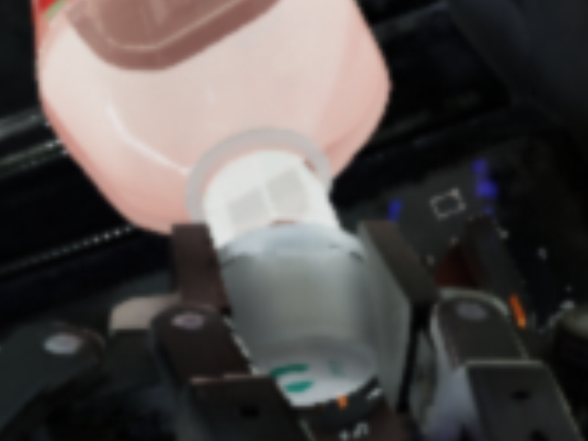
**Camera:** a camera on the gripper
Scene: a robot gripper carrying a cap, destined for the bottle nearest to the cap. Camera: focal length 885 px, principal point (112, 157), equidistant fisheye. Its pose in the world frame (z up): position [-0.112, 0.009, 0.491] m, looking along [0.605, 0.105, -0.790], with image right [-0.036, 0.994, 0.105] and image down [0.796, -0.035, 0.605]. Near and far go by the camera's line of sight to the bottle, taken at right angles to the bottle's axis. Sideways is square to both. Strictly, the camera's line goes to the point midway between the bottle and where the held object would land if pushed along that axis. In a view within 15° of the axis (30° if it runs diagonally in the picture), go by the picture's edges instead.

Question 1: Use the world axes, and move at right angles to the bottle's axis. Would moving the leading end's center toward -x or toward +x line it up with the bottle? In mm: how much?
5.1 mm +x
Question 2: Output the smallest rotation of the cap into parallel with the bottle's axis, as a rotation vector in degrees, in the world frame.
[-5, -14, 0]
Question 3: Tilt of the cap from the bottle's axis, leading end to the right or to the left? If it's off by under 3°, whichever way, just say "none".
Right
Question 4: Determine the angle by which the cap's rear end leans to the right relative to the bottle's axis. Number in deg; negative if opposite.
-10
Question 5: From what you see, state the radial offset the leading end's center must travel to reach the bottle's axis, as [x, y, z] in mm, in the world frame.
[5.1, 2.2, 0.0]
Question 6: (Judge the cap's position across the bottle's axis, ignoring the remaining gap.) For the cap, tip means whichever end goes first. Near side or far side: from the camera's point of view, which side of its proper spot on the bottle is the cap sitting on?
Near side
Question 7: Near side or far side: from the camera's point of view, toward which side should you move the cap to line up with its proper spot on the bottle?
Far side
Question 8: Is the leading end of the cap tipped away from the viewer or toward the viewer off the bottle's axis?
Toward
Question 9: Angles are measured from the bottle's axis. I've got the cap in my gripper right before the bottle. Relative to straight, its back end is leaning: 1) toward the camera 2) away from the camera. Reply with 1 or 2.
2
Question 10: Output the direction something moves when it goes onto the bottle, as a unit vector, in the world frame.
[0.00, 0.00, -1.00]
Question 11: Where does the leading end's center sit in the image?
(286, 266)
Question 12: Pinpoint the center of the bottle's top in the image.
(284, 262)
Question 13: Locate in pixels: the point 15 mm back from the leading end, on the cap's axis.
(294, 336)
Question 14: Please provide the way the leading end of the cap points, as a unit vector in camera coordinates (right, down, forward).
[0.00, -0.78, 0.62]
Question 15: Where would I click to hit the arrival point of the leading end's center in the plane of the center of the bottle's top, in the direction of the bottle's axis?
(278, 244)
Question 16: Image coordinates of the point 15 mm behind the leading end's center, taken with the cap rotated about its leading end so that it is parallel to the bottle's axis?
(306, 324)
